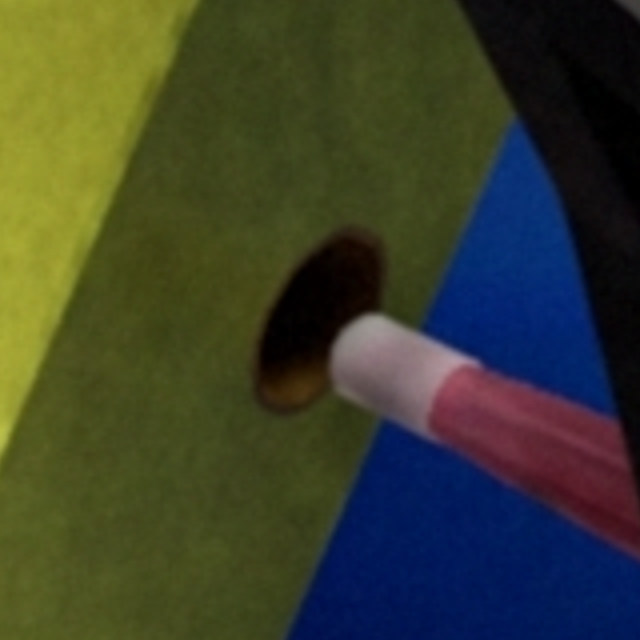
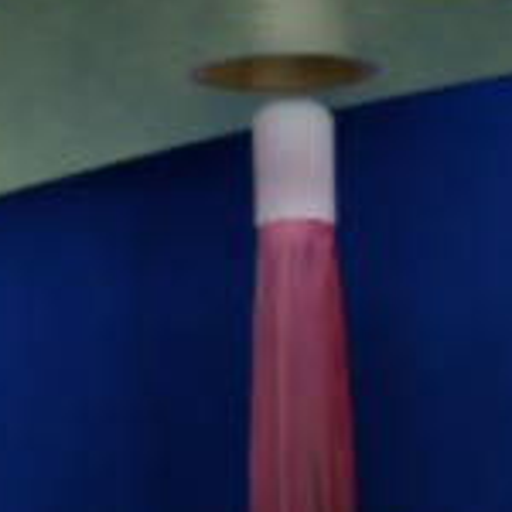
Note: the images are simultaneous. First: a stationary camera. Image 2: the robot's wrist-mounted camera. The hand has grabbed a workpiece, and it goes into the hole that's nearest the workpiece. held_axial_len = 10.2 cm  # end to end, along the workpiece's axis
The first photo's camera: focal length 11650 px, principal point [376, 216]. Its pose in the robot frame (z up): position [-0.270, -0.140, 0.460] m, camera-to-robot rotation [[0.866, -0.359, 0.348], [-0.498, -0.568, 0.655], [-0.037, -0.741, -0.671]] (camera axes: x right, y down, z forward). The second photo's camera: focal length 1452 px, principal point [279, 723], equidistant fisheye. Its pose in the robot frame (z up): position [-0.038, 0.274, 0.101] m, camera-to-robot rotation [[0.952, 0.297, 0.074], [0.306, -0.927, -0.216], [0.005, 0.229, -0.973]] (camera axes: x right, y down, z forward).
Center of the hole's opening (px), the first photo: [319, 320]
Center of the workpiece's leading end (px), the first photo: [347, 348]
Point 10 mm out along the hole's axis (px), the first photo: [453, 395]
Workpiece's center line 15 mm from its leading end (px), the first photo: [546, 447]
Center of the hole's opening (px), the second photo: [284, 73]
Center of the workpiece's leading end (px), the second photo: [292, 102]
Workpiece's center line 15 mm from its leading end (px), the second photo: [297, 329]
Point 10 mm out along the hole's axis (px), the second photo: [288, 226]
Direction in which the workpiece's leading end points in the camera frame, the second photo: [-0.02, -0.99, -0.16]
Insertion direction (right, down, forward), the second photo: [-0.03, -0.97, -0.23]
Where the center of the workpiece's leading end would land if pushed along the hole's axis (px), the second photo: [292, 78]
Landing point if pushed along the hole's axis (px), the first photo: [326, 337]

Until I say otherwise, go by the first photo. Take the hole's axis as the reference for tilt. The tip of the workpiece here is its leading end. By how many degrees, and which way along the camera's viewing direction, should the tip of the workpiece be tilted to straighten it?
4° toward the camera

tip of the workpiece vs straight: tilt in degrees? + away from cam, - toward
+4°

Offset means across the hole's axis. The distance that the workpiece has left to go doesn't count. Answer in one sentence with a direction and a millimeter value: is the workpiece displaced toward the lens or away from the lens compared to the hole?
It is displaced 1.6 mm away from the lens.

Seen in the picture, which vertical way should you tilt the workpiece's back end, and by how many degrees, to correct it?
Down, 2°

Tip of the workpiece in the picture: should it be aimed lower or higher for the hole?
higher
